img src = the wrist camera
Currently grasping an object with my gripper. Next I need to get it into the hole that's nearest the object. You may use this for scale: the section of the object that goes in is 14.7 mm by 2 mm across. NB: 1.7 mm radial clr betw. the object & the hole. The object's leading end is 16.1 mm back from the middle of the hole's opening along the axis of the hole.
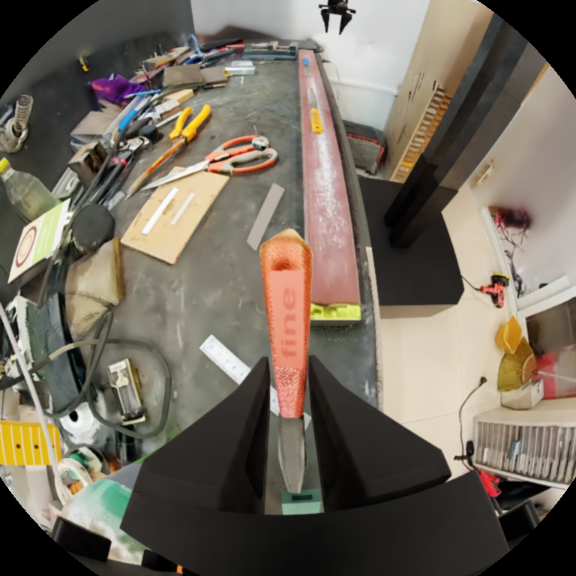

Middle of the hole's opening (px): (302, 497)
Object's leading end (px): (294, 492)
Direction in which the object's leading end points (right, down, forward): [0.03, 0.97, 0.25]
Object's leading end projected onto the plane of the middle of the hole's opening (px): (294, 501)
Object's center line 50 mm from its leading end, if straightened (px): (293, 457)
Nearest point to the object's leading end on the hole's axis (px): (302, 489)
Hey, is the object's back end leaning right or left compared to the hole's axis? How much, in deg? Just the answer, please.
0.0 degrees
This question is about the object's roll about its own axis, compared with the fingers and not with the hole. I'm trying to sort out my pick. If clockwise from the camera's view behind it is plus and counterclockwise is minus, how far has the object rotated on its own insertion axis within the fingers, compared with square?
12.0°
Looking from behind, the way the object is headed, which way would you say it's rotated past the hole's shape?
Clockwise.
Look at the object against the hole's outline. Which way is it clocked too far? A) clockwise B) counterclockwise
A
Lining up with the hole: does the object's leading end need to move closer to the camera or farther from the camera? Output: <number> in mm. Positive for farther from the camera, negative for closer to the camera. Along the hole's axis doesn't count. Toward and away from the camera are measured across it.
4
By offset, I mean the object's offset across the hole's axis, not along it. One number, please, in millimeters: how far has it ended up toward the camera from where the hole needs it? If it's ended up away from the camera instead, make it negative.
+4 mm
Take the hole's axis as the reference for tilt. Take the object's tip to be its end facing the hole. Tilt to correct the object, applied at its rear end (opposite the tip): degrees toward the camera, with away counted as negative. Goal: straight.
-3.6°
